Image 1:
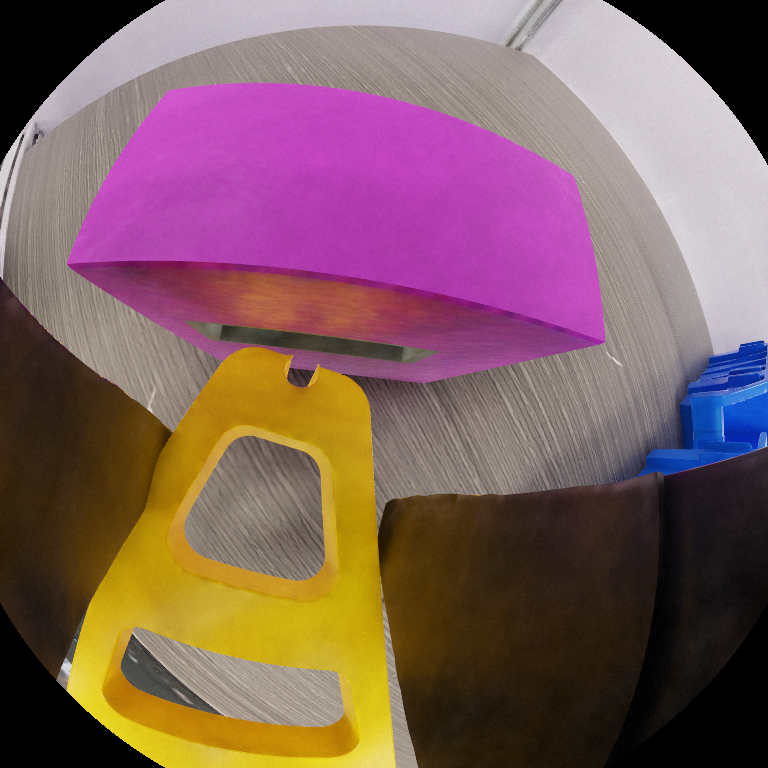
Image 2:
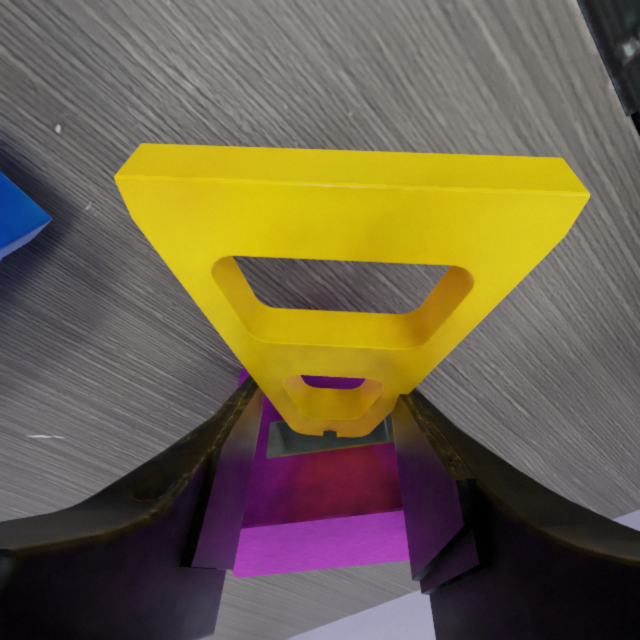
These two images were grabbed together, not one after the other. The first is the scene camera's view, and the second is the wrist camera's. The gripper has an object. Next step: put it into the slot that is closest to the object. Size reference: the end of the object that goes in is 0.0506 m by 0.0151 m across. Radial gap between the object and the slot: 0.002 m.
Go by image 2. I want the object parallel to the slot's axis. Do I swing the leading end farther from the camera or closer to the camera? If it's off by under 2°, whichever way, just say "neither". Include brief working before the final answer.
Leading end at (330, 421)
50 mm back along its center line: (334, 362)
If it were straight, that would be at (309, 338)
The difference has a component of 24.0 px closer to the camera
At about 1.65 px/mm, that's 24.0 / 1.65 = 14.5 mm
Its tail end leans asin(14.5 / 50) = 17° that way, so its leading end points farther from the camera
So: Closer
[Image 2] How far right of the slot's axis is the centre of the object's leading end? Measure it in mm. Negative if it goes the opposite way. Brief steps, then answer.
Leading end at (330, 421), slot at (329, 431)
Gap along the axis ≈ 7.1 mm
Pushed straight in, it lands at (332, 431)
Its miss has a component of 3.0 px right
Scale that way ≈ 2.07 px/mm
Offset = 3.0 / 2.07 = 1.4 mm
So: 1.4
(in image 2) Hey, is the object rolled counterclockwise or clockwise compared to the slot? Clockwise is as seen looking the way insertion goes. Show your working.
Across its leading end, its midline runs from (302, 419) to (358, 423)
Matched to the slot, that would run from (302, 422) to (358, 420)
So it's rolled about 6° clockwise
So: Clockwise
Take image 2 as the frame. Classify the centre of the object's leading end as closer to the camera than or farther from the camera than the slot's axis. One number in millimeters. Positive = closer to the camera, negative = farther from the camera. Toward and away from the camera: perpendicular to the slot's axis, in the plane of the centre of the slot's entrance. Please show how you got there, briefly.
Image 2: leading end at (330, 421), slot at (329, 431)
Image 1: leading end at (301, 370), slot at (310, 343)
Let g be the gap along the axis, d the offset away from image 2's camera, and s the offset to the right in image 2
s ≈ 1.4 mm
In image 2 it looks 4.1 mm out along the axis: 0.63 g + 0.78 d = 4.1
In image 1 it looks 6.9 mm out along the axis: 0.98 g + 0.2 d + 0.04 s = 6.9
Solving: g = 7.1 mm, d = -0.5 mm
So: 0.5
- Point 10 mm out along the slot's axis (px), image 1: (306, 382)
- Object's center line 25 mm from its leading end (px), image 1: (272, 467)
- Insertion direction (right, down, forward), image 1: [0.09, -0.99, 0.10]
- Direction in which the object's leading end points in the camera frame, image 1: [0.19, -0.90, 0.39]
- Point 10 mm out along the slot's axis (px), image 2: (326, 417)
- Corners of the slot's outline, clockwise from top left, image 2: (276, 423), (383, 408), (389, 440), (273, 455)
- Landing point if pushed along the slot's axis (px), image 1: (305, 342)
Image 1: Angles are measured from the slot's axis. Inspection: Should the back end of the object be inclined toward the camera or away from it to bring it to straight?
The back end should be inclined 15° away from the camera.
